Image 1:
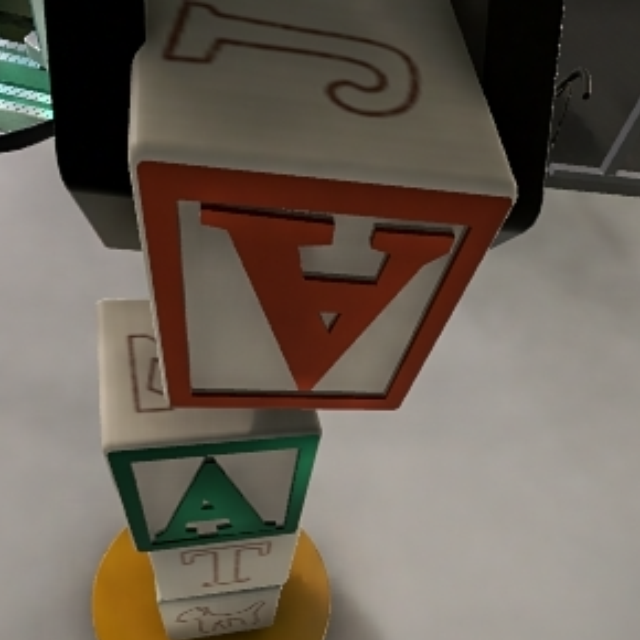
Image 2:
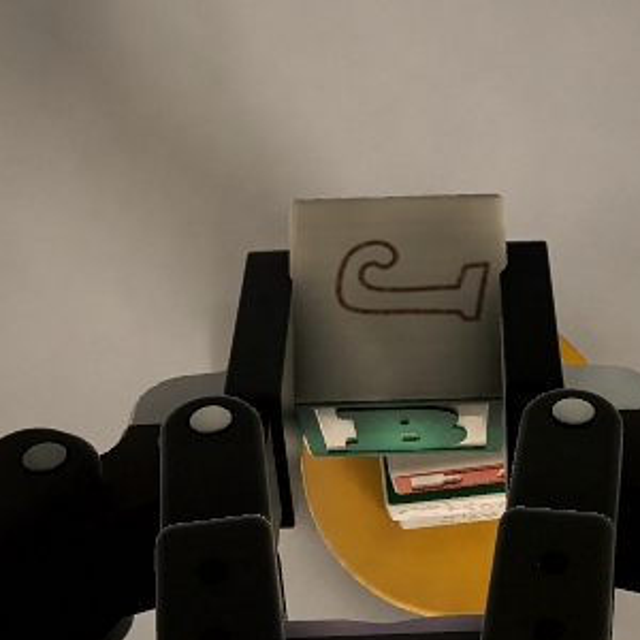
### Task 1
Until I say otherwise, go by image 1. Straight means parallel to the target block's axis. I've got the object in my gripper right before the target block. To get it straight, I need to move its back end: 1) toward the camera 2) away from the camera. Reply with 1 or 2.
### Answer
2
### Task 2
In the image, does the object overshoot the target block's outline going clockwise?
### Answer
Yes.
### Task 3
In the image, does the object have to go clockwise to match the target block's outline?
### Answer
No.
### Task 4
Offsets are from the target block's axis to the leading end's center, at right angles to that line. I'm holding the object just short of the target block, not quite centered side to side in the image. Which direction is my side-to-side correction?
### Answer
Leftward.
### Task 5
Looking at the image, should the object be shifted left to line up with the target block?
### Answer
Yes
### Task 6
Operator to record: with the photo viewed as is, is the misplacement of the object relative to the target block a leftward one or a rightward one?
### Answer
Rightward
